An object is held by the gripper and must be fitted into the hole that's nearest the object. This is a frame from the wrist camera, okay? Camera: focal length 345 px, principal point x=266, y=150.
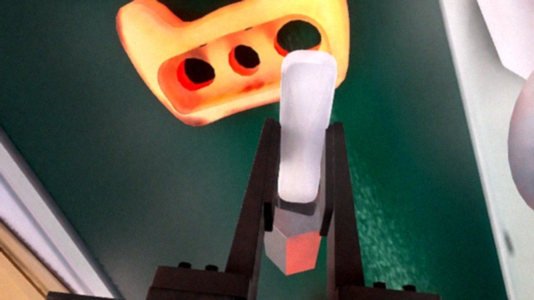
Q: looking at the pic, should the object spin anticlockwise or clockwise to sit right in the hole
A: clockwise
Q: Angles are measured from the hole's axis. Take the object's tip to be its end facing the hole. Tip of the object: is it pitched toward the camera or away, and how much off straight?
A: Toward, 7.4°
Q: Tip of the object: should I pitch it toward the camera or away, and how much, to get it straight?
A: Away, 7.4°
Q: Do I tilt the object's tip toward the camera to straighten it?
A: No.
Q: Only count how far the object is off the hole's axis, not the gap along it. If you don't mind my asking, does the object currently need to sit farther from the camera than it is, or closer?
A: closer
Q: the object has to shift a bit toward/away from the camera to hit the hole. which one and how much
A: toward, 2.6 mm
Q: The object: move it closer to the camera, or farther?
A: Closer
